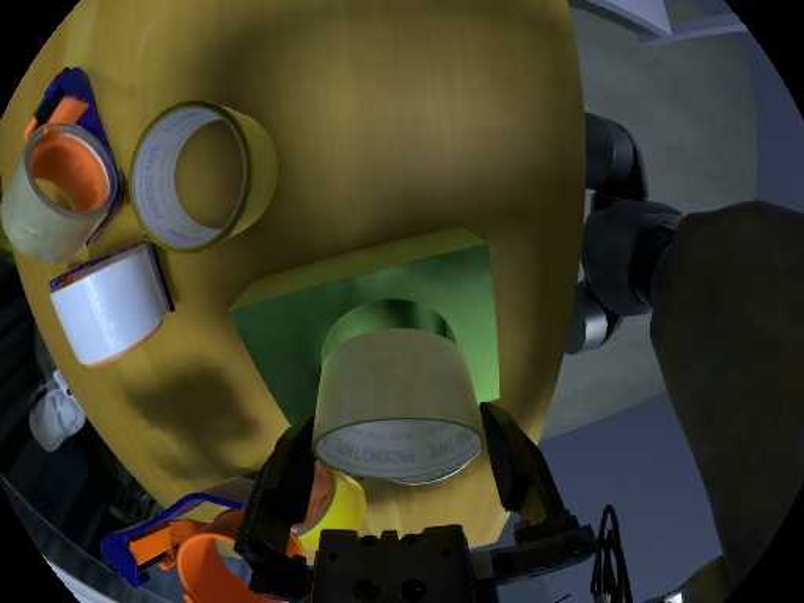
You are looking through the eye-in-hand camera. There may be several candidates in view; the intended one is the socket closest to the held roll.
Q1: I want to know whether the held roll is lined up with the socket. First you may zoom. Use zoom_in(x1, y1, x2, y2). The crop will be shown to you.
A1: zoom_in(250, 200, 550, 500)
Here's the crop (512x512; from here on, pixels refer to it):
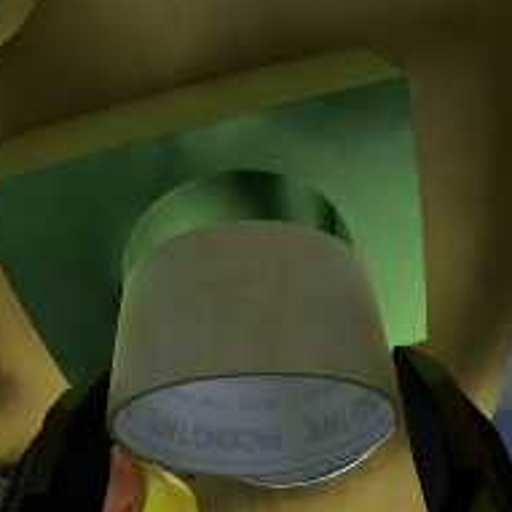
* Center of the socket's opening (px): (240, 277)
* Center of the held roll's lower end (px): (249, 306)
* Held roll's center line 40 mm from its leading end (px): (254, 422)
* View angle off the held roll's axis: 54.8 degrees
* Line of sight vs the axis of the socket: 36.0 degrees
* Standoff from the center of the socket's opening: 17 mm
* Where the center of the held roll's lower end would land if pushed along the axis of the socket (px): (244, 275)
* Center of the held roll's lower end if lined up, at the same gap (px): (245, 308)
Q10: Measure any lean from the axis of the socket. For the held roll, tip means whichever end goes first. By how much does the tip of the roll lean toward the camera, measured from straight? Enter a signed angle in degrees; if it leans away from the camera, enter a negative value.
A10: 15.3°
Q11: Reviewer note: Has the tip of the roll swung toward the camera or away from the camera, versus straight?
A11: The tip has swung 15.3° toward the camera.
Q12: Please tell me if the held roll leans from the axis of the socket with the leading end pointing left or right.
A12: Right
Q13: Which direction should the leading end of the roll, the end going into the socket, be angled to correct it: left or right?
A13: left
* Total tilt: 16.2 degrees
